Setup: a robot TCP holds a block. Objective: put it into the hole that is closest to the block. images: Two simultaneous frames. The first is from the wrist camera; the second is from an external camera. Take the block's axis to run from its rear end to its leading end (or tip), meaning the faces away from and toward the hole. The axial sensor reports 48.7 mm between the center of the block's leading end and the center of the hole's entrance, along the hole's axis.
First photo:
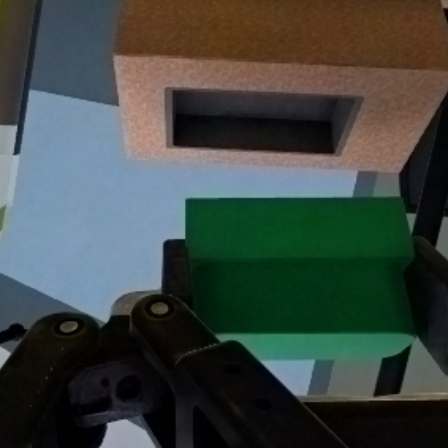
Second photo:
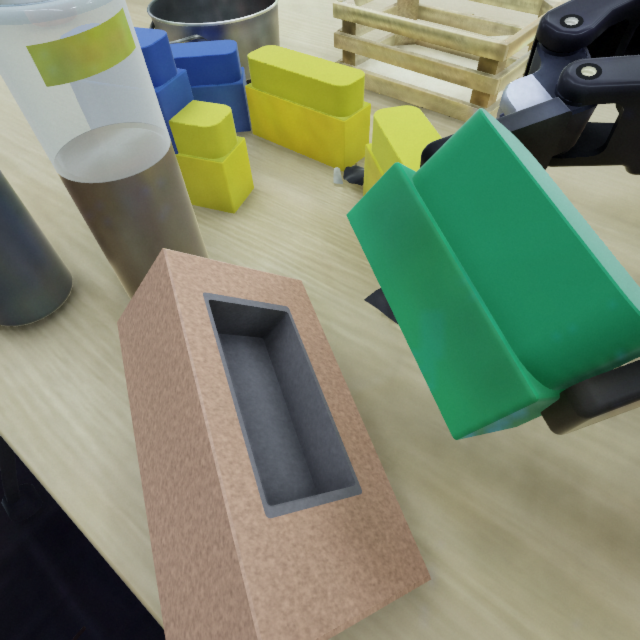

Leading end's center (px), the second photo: (429, 316)
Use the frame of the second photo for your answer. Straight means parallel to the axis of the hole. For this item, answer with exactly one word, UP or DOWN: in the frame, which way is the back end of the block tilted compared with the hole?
DOWN
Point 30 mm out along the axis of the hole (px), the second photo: (342, 333)
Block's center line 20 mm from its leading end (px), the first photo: (292, 283)
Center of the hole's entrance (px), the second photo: (279, 389)
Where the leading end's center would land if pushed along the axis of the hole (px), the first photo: (280, 103)
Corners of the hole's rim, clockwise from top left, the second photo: (207, 299), (287, 311), (356, 485), (267, 506)
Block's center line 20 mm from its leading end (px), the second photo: (494, 269)
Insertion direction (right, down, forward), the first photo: [0.06, -0.84, 0.54]
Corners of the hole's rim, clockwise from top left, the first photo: (171, 89), (356, 98), (334, 154), (172, 146)
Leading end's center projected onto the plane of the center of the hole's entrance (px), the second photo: (315, 407)
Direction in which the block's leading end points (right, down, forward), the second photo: [-0.60, 0.54, 0.58]
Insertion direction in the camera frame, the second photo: [-0.61, 0.59, 0.53]
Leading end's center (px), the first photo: (286, 222)
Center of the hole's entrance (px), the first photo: (258, 124)
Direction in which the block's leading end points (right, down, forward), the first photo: [-0.01, -0.86, 0.51]
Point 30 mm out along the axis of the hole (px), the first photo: (259, 191)
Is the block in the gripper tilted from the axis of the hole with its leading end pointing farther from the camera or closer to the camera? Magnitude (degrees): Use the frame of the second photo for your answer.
3° farther
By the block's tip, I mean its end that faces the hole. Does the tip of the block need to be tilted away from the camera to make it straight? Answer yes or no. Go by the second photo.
no
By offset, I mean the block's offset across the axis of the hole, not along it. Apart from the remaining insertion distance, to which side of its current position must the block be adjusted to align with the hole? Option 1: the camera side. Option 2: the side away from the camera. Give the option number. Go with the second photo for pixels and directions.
1
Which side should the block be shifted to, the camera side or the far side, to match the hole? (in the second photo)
The camera side, 7.5 mm.
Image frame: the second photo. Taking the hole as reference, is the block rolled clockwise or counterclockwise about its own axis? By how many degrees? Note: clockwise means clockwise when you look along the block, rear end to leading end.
1° counterclockwise
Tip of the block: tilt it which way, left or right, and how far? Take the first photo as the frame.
3° to the right
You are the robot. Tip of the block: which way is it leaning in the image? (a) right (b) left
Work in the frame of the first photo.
b
